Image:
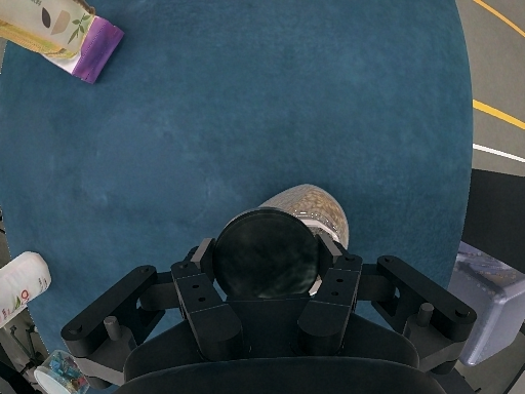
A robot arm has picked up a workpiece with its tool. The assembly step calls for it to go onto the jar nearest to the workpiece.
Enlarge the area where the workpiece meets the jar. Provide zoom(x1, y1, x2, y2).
zoom(170, 120, 420, 370)
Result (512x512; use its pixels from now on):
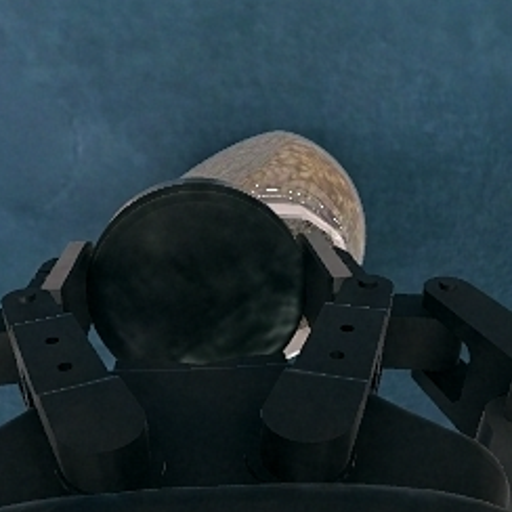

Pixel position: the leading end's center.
(196, 279)

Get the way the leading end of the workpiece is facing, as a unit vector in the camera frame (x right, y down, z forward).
[-0.01, -0.08, 1.00]

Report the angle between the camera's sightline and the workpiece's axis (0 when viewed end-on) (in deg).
18°

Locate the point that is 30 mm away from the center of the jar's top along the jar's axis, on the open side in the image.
(296, 337)

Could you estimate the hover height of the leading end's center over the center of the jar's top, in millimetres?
10 mm

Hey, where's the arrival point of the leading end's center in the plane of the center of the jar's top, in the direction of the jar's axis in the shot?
(194, 266)

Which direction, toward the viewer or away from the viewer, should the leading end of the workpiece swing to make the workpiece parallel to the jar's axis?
toward

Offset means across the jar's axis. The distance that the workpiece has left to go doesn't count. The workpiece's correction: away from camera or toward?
Away from the camera.

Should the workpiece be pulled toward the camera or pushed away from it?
pushed

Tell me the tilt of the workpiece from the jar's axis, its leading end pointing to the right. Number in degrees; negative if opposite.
0
